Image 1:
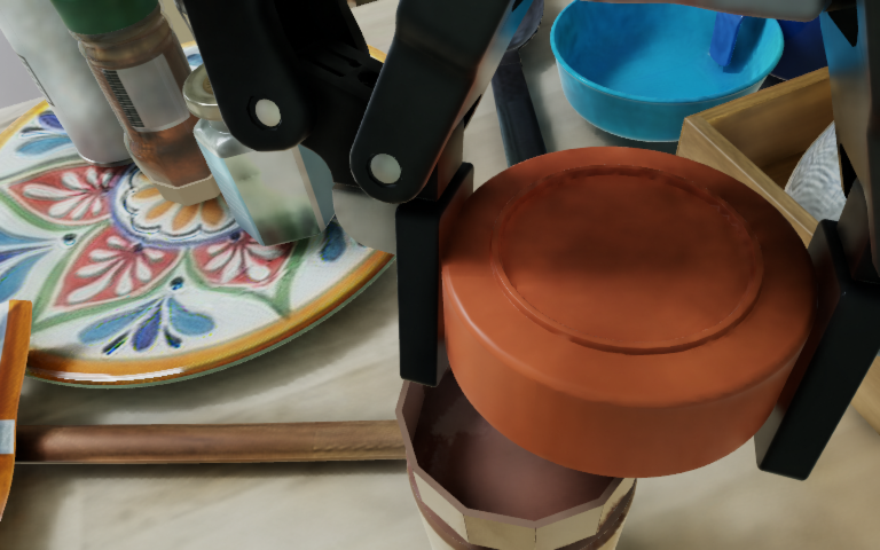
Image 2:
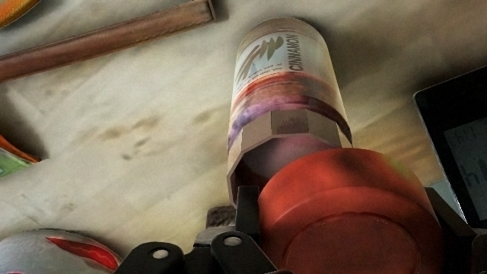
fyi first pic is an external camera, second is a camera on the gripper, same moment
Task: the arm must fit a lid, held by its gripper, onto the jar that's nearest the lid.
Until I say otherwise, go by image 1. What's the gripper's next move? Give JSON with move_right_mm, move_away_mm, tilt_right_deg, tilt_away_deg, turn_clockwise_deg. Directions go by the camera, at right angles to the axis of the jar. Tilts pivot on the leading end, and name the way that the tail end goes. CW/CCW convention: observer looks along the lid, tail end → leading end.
{"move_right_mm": -15.2, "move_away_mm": -4.2, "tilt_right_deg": -1, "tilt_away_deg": -4, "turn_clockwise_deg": 0}
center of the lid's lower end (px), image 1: (606, 327)
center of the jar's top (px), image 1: (519, 401)
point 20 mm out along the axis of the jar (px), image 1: (518, 348)
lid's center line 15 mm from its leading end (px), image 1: (617, 269)
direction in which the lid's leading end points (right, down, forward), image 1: [0.07, 0.68, 0.73]
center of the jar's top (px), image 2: (292, 187)
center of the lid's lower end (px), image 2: (340, 219)
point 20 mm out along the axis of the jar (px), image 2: (295, 224)
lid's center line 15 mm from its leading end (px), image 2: (347, 251)
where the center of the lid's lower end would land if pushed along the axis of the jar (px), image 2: (331, 176)
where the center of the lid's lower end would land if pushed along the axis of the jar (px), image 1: (595, 391)

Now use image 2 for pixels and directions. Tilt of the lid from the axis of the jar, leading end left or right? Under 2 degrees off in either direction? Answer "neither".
neither
